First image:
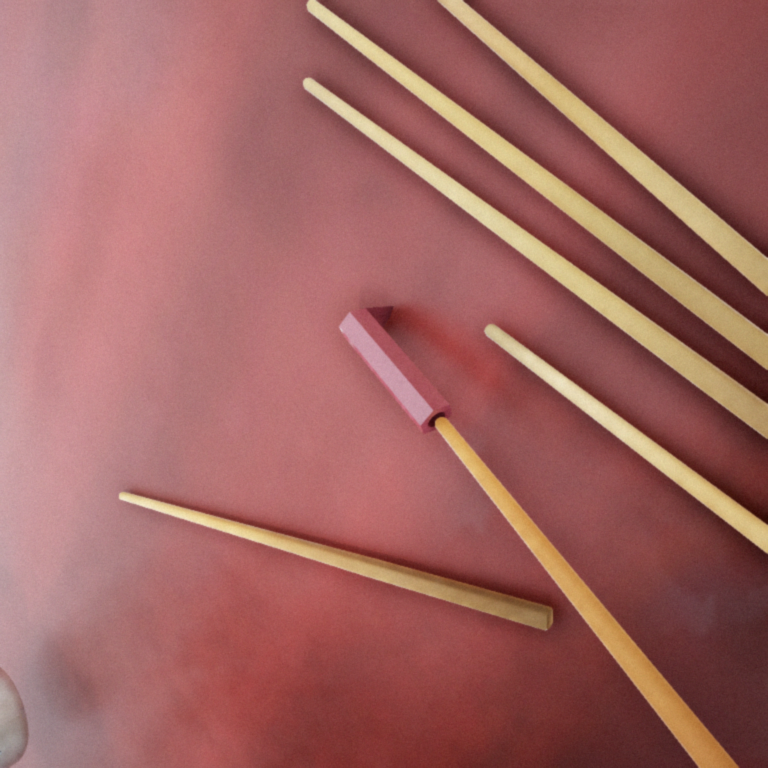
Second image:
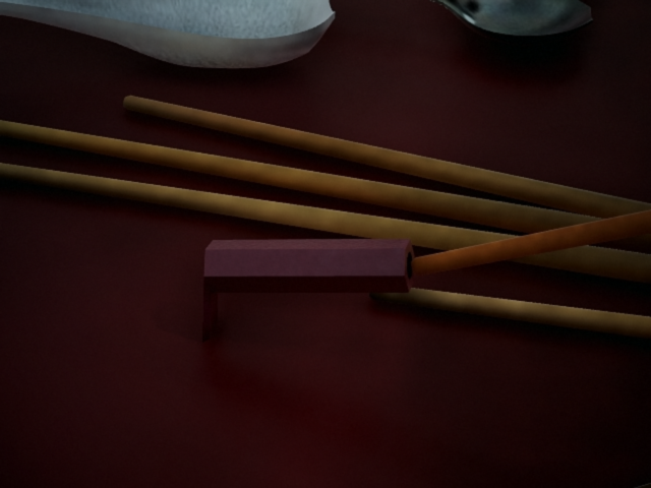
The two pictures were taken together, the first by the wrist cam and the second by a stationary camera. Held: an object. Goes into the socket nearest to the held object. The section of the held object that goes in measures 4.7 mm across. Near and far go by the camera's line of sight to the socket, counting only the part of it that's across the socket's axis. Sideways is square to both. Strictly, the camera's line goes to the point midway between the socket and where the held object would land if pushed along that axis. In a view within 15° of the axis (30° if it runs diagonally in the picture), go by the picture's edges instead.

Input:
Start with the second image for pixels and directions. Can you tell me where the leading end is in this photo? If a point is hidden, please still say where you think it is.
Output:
[412, 267]

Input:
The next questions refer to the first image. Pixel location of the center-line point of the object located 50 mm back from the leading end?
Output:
[541, 547]

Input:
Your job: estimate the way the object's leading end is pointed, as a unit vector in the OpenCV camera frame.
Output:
[-0.45, -0.60, 0.66]

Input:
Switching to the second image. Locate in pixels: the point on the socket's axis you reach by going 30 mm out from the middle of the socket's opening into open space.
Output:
[539, 265]

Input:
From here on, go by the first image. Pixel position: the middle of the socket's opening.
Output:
[436, 419]

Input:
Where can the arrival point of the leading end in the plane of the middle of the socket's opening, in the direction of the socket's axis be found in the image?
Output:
[438, 419]

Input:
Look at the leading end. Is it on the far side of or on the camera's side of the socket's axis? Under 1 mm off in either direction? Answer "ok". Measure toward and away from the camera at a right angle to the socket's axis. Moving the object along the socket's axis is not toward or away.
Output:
ok

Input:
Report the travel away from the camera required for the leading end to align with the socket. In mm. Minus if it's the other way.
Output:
0

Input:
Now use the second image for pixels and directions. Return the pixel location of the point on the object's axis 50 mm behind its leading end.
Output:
[627, 226]

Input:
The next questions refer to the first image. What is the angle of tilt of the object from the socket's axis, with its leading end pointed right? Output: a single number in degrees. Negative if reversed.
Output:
1

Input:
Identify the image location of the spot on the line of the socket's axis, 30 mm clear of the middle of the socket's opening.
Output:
[499, 494]

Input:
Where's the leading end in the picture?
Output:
[439, 420]

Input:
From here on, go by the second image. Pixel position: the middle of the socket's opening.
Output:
[409, 265]

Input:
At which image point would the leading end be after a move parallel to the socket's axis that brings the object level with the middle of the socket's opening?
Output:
[410, 267]

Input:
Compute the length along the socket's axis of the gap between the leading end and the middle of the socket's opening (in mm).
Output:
1 mm

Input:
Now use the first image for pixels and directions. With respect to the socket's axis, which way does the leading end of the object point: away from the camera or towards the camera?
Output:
away
